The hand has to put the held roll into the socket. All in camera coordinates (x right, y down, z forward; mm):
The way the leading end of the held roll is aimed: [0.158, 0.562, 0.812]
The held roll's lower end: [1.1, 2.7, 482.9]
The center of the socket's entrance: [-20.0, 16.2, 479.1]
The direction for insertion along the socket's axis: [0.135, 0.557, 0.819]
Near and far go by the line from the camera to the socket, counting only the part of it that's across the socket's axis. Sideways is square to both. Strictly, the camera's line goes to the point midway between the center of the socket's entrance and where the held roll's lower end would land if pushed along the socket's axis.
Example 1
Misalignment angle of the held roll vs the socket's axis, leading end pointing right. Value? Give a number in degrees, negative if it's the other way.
1.1
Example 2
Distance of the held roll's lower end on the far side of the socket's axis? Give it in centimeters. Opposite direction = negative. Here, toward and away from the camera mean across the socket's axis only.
0.78
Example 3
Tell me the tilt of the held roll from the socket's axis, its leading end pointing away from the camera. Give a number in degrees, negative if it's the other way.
-0.8
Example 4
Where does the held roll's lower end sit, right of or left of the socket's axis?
Right
